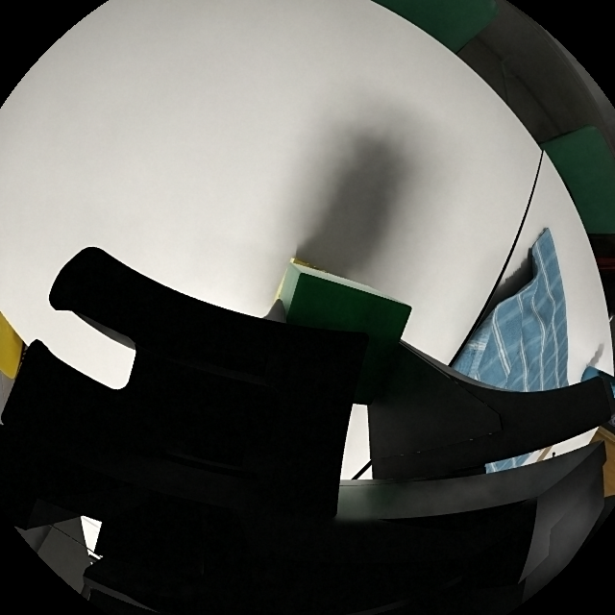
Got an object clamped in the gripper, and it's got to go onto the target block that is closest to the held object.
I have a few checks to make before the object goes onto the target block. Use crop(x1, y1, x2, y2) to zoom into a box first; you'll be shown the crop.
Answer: crop(200, 220, 380, 400)
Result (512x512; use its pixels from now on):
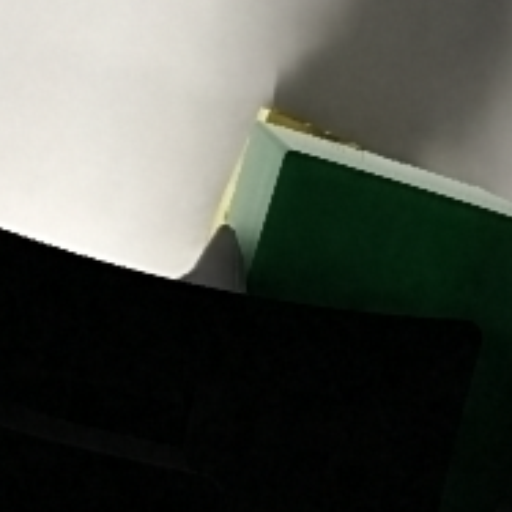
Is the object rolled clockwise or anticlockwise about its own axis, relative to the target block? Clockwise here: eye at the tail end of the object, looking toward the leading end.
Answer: Anticlockwise
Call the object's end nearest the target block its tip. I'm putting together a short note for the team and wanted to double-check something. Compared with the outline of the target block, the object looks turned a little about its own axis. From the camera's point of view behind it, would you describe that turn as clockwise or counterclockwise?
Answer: Counterclockwise
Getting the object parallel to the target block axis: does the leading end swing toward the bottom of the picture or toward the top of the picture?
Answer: Down
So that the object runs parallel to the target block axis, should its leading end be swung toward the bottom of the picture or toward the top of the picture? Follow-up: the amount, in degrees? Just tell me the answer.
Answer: Down, 3.3°
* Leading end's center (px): (337, 270)
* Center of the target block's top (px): (317, 226)
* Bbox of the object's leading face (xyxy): [187, 118, 483, 401]
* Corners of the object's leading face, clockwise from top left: (255, 118), (483, 189), (406, 401), (187, 352)
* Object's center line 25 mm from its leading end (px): (364, 311)
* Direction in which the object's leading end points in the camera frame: [-0.15, -0.25, 0.96]
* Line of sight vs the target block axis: 12.2°
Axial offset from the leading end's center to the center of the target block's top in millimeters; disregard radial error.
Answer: Unclear when looking along the axis: probably 40 to 61 mm. A side view would help.
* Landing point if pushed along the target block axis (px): (306, 226)
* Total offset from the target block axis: 3.0 mm
